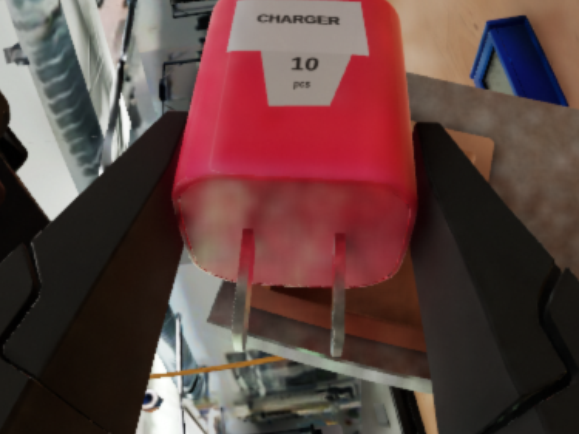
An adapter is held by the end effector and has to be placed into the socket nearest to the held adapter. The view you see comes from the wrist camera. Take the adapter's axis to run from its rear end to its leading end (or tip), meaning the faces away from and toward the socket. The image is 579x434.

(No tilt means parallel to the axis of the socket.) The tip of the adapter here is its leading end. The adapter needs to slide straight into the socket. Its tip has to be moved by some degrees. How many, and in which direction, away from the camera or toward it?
10.7 degrees, away from the camera.

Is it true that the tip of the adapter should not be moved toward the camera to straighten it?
Yes

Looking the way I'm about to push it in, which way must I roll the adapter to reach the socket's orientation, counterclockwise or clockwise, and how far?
Clockwise, 14.6°.

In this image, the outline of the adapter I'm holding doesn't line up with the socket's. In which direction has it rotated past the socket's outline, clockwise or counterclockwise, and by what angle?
Counterclockwise, 14.6°.

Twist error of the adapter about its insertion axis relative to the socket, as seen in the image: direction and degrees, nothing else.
counterclockwise 14.6°

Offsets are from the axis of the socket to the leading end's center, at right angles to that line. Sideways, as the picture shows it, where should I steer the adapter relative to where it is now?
Further right

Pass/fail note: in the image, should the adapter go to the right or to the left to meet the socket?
To the right
